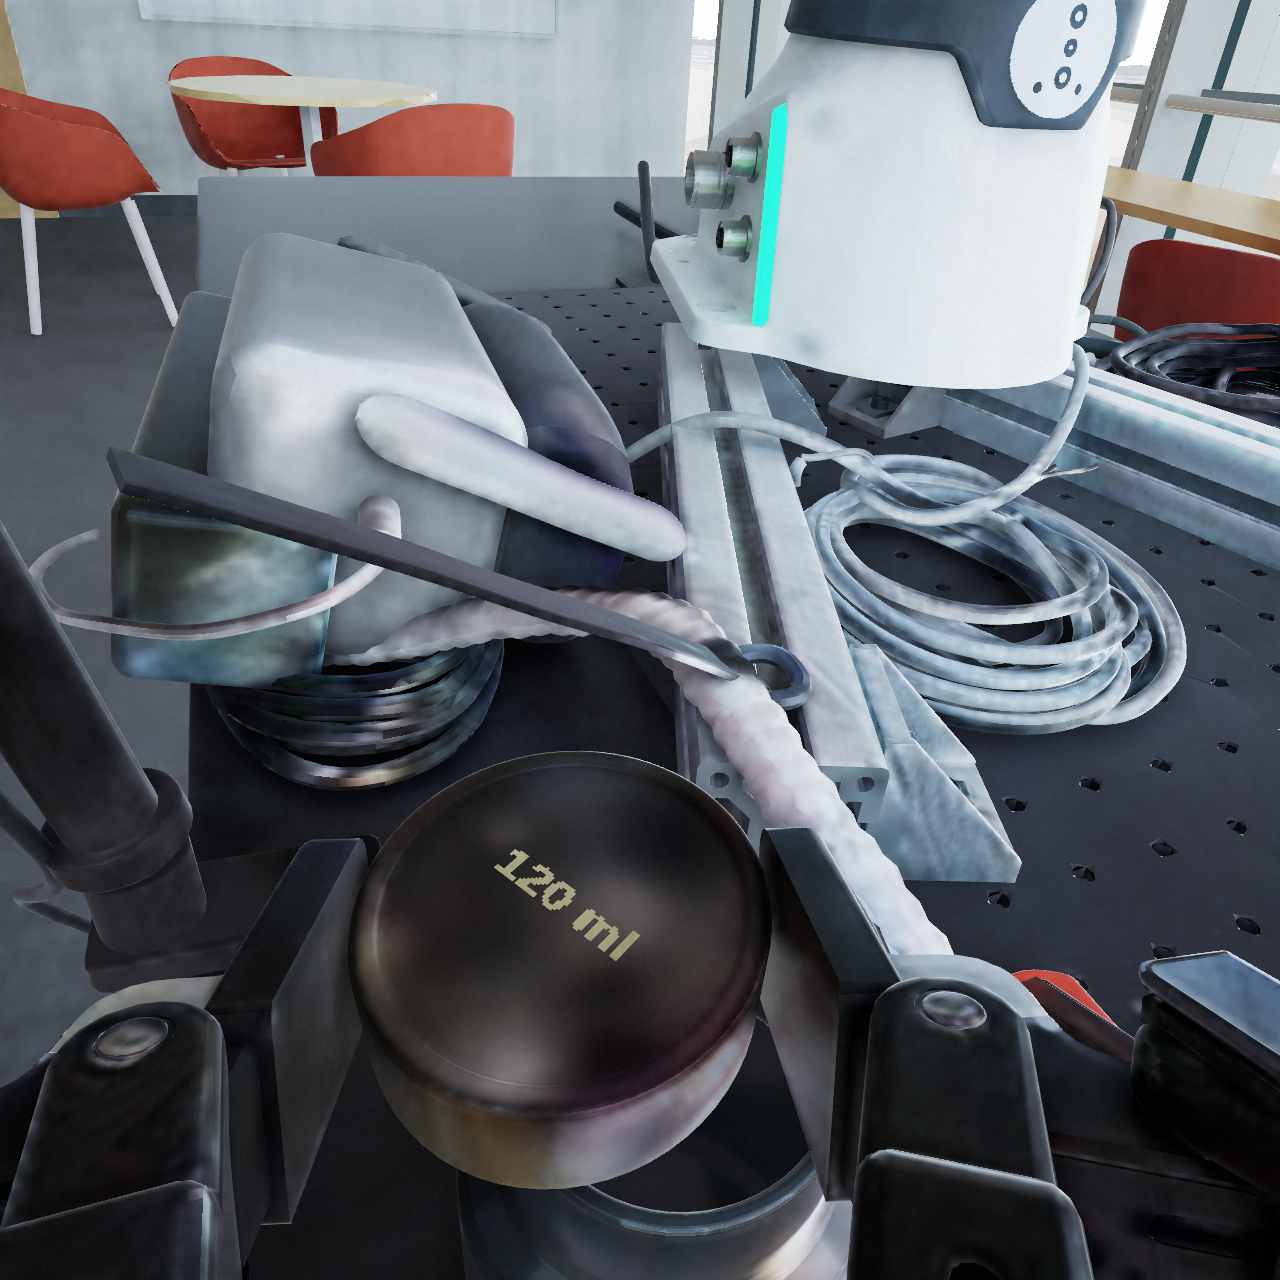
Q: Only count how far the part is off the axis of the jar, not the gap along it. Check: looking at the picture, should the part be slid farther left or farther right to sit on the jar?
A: Farther right
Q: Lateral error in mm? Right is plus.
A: -14.9 mm
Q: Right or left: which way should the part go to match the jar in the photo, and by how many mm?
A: Right, 14.9 mm
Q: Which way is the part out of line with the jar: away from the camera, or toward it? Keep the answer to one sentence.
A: It is out of line away from the camera.
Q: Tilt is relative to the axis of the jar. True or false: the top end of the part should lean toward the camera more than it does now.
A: False
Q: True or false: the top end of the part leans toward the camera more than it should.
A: True
